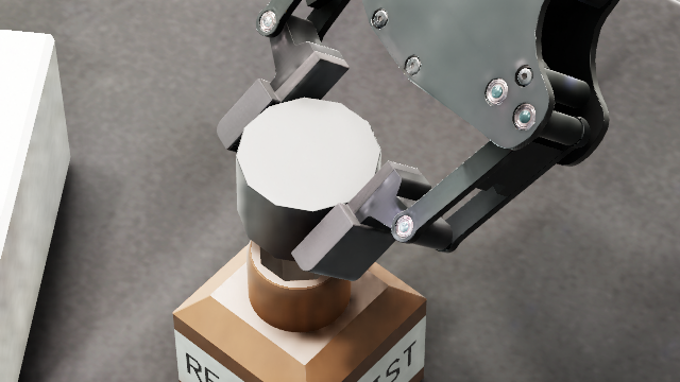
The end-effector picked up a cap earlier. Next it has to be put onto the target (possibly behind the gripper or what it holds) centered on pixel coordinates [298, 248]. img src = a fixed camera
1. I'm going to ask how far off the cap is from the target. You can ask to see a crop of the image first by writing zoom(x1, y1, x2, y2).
zoom(190, 100, 440, 350)
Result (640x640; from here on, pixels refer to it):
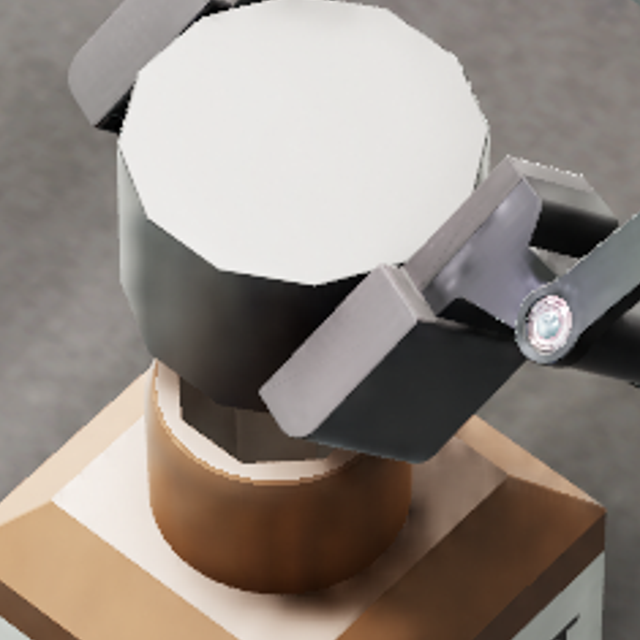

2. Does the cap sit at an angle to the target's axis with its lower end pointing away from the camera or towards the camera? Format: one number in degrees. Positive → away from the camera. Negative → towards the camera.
-0.1

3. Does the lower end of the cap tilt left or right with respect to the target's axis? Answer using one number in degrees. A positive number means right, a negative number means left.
-1.1

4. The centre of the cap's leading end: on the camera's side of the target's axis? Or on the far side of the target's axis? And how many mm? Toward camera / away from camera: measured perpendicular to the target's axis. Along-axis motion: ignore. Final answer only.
far side, 9.8 mm
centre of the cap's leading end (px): [302, 275]
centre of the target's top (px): [277, 381]
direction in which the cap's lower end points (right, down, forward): [-0.02, 0.60, 0.80]
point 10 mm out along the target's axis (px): [275, 320]
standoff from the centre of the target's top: 3.9 mm
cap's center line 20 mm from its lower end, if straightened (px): [299, 149]
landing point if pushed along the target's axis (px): [302, 299]
